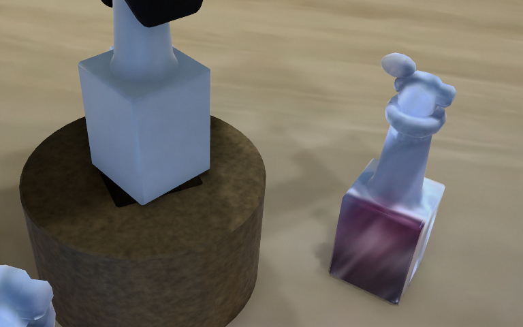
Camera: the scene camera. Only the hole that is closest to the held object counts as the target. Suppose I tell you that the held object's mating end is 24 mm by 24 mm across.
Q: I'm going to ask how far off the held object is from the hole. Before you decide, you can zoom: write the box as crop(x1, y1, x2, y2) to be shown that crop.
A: crop(20, 30, 310, 320)
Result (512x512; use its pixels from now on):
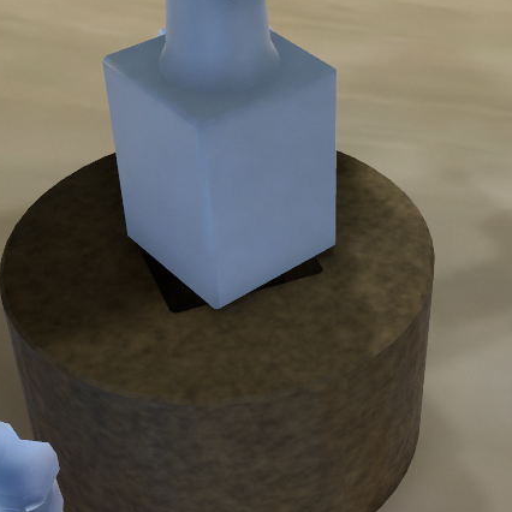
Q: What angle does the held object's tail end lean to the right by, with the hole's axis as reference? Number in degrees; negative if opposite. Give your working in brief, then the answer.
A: Bottom at (232, 241)
30 mm back along its center line: (221, 79)
If it were straight, that would be at (223, 78)
The difference has a component of 2.5 px to the left
At about 7.08 px/mm, that's 2.5 / 7.08 = 0.4 mm
Its tail end leans asin(0.4 / 30) = 1° that way, so its bottom points to the right
Final answer: -1
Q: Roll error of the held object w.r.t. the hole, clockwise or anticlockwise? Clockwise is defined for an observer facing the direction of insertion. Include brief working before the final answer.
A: Across its bottom, its midline runs from (169, 273) to (290, 211)
Matched to the hole, that would run from (159, 261) to (301, 222)
So it's rolled about 17° anticlockwise
Final answer: Anticlockwise
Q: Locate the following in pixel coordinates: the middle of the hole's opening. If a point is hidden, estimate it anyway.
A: (223, 245)
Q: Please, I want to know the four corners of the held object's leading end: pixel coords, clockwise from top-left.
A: (125, 236), (246, 179), (338, 246), (216, 313)
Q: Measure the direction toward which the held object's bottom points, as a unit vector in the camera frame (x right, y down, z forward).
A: [-0.06, 0.78, 0.63]
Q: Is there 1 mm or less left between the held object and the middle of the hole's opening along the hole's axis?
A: Yes
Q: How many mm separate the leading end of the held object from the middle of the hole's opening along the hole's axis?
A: 0.5 mm
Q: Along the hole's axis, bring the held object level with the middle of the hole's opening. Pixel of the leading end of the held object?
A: (232, 243)
